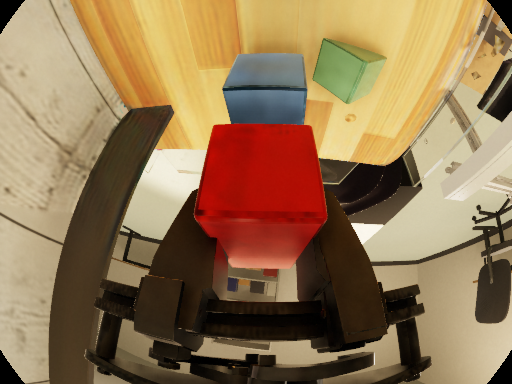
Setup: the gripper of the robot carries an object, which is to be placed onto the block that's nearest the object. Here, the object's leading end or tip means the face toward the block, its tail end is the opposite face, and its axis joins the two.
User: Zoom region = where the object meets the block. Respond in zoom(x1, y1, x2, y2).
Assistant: zoom(120, 30, 390, 300)
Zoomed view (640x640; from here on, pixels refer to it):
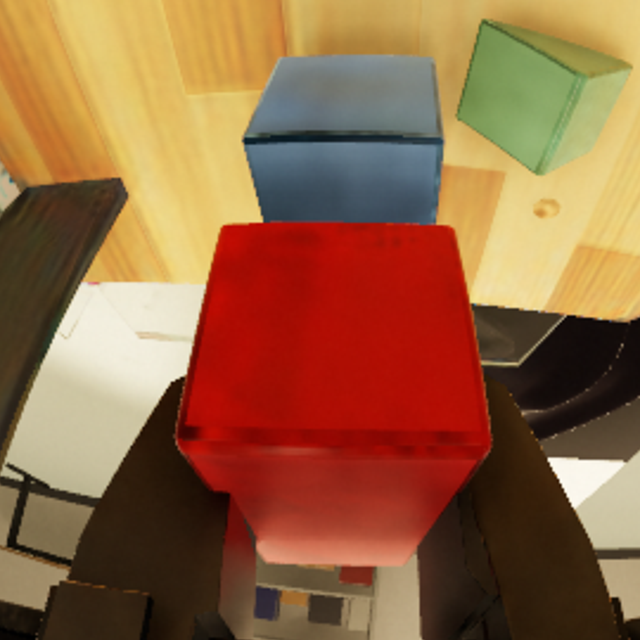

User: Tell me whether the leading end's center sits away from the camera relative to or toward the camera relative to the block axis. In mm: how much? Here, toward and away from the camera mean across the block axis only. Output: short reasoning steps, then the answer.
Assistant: Leading end at x=338, y=359, block at x=350, y=273
Gap along the axis ≈ 16.7 mm
Pushed straight on, it lands at x=348, y=282
Its miss has a component of 8.7 px away from the camera
Scale that way ≈ 3.4 px/mm
Offset = 8.7 / 3.4 = 2.6 mm
So: Away, 2.6 mm

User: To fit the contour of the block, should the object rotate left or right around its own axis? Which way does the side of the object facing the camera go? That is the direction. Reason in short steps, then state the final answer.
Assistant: Across its leading end, its midline runs from x=253, y=358 to x=424, y=360
Matched to the block, that would run from x=253, y=361 to x=425, y=358
So it's rolled about 3° right
So: Left

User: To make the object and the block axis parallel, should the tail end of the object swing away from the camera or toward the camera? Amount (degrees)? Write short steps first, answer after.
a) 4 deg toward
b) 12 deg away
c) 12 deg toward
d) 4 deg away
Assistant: If it were straight, the object would be seen about 61° from end-on
It's seen about 57° from end-on
Its tail end leans 61 - 57 = 4° toward the camera, so its leading end points away from the camera
So: d

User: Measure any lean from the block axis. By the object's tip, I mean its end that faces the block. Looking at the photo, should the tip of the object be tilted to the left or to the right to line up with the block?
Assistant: To the right.

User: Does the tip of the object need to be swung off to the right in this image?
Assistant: Yes.

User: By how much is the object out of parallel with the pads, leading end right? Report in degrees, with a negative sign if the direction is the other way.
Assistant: 1
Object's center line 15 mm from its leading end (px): x=336, y=441
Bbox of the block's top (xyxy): [236, 136, 447, 361]
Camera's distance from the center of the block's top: 9.0 cm
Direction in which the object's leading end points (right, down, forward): [0.04, -0.86, 0.51]
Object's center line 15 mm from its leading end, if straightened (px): x=328, y=443
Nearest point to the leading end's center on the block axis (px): x=341, y=351
